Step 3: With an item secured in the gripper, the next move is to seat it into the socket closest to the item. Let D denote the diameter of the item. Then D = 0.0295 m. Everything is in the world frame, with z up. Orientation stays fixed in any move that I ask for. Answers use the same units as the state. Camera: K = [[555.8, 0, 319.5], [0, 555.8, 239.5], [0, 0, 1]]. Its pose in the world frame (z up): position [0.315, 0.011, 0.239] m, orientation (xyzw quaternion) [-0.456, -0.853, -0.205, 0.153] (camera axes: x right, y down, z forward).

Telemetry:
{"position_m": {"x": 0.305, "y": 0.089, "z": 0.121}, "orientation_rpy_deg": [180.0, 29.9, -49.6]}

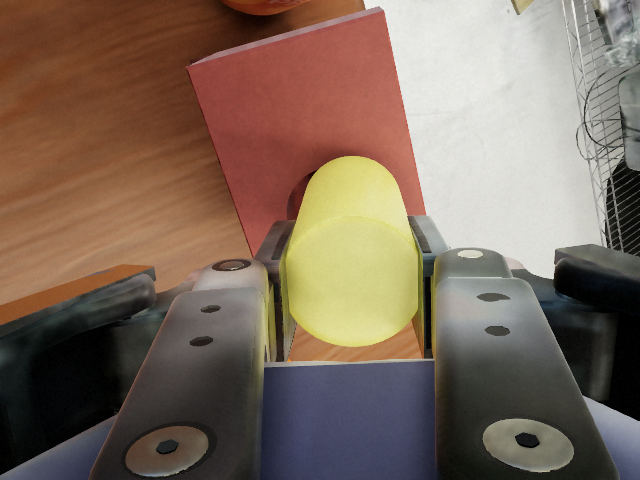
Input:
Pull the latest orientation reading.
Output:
[180.0, 29.9, -49.6]
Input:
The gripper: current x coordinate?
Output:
0.305 m
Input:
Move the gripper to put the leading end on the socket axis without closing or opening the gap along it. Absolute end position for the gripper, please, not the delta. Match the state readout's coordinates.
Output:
{"x": 0.311, "y": 0.089, "z": 0.118}
